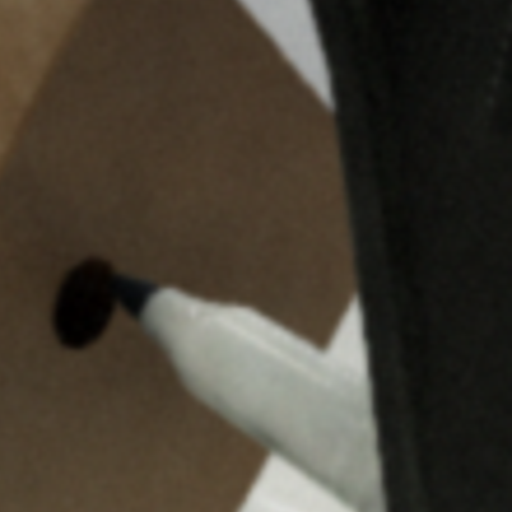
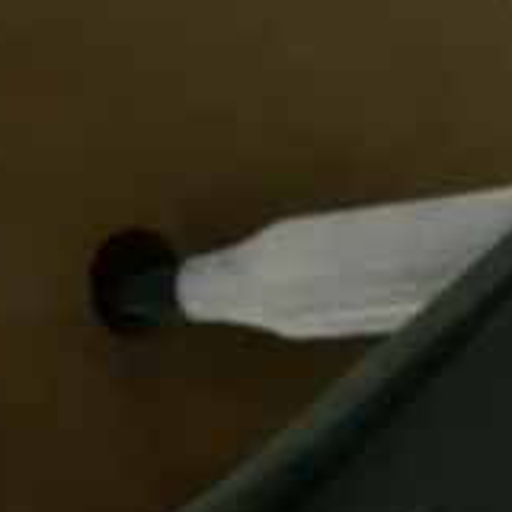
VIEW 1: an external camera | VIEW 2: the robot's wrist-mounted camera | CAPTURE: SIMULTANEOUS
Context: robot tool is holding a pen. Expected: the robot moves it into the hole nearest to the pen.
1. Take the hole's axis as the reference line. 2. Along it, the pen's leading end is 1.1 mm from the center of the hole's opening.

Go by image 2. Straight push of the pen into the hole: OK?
No. Swing the pen's back end 15° towards the camera, pivoting on its leading end. Move the pen 2.7 mm away from the camera. Then guide it straight in.
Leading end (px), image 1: [112, 279]
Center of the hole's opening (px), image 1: [85, 303]
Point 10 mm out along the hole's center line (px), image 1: [176, 331]
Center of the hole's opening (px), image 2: [137, 284]
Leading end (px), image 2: [117, 297]
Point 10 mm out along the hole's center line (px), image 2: [226, 276]
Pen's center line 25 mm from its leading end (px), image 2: [418, 265]
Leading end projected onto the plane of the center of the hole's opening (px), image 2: [107, 298]
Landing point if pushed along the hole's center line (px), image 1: [102, 276]
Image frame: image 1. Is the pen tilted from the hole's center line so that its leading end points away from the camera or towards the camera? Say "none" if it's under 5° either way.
Away
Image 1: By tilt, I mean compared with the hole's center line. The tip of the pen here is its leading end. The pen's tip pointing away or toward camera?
away
